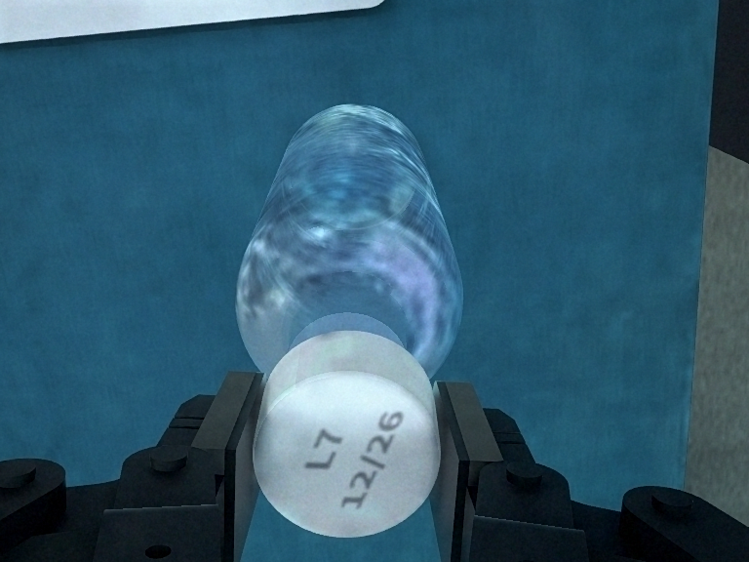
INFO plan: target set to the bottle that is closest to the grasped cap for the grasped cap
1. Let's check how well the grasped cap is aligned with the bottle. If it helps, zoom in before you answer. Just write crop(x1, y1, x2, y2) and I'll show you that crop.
crop(230, 200, 570, 540)
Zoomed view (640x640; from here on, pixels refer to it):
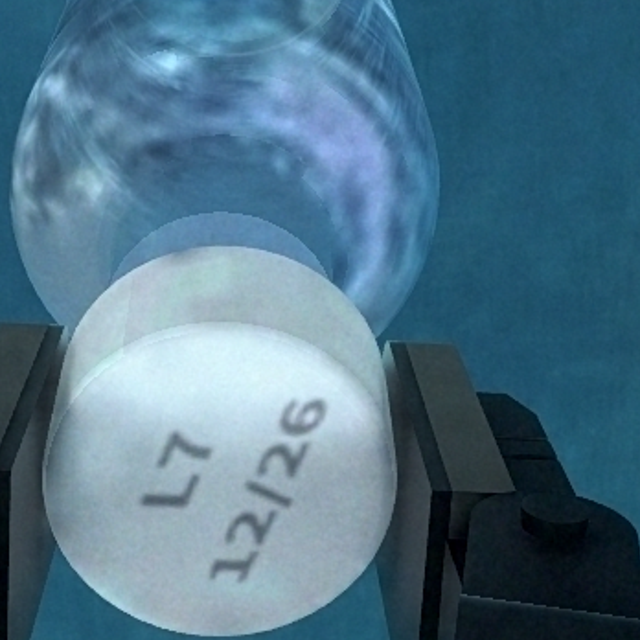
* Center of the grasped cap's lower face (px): (223, 395)
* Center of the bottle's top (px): (221, 320)
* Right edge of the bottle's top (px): (338, 321)
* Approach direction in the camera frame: [-0.02, -0.34, 0.94]
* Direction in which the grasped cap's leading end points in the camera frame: [-0.02, -0.32, 0.95]
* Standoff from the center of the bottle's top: 20 mm
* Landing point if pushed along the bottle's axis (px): (224, 305)
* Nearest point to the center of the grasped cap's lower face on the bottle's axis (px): (219, 412)
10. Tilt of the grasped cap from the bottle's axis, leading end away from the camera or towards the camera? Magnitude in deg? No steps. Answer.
Away, 1°
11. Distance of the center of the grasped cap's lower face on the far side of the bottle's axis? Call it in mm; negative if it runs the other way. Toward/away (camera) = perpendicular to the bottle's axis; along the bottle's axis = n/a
-2
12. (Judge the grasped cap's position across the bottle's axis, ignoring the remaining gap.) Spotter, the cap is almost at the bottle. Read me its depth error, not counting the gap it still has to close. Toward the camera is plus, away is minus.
+2 mm
